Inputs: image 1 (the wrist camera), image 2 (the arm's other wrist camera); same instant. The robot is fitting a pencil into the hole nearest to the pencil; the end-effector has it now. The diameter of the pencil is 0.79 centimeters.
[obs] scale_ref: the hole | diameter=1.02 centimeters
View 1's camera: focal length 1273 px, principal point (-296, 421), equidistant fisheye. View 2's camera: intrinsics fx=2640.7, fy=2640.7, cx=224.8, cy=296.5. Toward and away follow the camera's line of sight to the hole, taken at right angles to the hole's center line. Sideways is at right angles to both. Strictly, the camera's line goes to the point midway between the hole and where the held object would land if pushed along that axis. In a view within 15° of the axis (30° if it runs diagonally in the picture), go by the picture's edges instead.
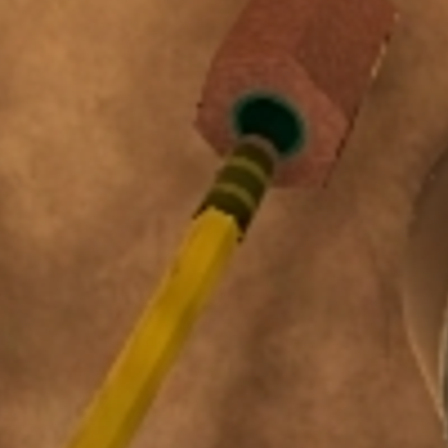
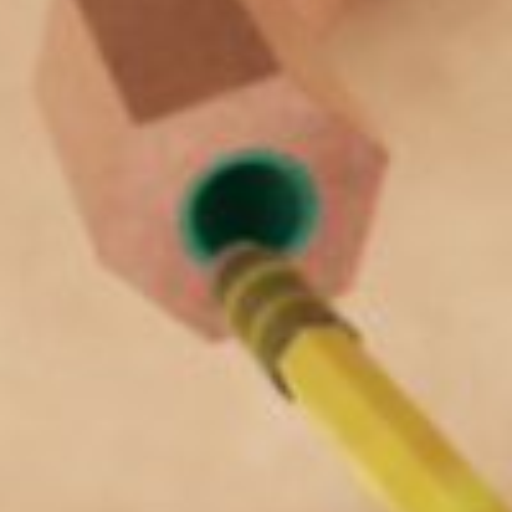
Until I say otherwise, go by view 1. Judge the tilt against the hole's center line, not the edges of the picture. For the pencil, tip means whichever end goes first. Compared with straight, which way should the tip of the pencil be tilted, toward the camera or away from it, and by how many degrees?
Away from the camera, 8°
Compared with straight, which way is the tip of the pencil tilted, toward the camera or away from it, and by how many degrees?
Toward the camera, 8°
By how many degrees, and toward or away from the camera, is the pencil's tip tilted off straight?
8 degrees, toward the camera.
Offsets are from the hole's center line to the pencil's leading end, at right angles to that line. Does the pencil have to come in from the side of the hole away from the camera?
No
